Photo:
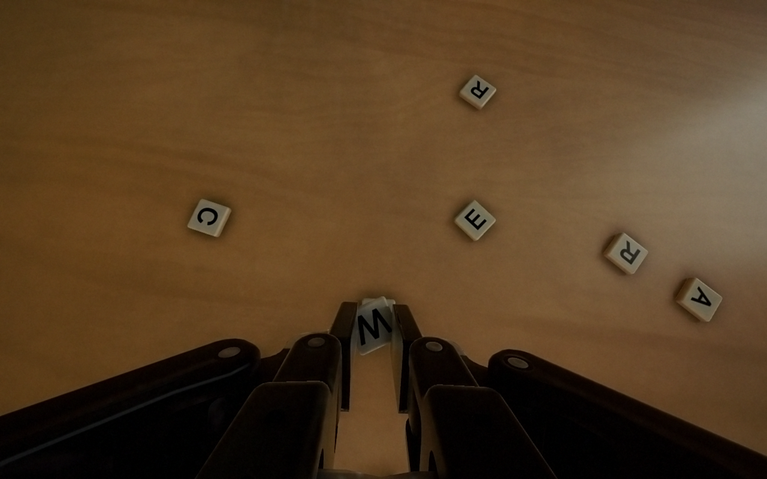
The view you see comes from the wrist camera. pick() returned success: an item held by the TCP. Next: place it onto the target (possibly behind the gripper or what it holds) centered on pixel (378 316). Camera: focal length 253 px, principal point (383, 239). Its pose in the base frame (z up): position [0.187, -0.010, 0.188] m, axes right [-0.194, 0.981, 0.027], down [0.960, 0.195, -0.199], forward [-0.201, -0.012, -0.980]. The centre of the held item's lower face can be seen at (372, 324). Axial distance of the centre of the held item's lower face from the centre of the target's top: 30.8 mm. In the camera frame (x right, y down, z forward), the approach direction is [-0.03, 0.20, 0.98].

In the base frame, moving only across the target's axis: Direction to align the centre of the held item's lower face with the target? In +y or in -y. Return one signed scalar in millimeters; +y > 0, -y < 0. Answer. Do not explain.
2.4
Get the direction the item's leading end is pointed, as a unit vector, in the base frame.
[0.02, -0.02, -1.00]
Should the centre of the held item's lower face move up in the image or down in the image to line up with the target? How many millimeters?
0.4 mm up
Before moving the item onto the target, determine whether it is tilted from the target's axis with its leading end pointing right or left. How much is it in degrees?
Hard to tell from this view: somewhere between 28° left and 4° right. I'd look again from closer, or from another side.
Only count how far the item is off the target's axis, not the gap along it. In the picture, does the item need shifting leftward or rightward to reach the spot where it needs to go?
It needs shifting rightward.
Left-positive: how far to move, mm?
-2.5 mm
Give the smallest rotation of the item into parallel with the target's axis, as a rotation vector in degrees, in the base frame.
[1, 1, 0]
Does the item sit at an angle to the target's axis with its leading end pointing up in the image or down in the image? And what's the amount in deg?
Hard to tell from this view: somewhere between 8° up and 23° down. I'd look again from closer, or from another side.
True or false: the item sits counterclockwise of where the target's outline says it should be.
True.
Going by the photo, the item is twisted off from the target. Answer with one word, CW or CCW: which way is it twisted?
CCW
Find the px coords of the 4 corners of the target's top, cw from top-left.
(362, 298), (395, 299), (394, 335), (359, 333)
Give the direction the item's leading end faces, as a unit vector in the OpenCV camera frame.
[-0.05, 0.21, 0.98]
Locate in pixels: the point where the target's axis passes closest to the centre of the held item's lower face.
(378, 323)
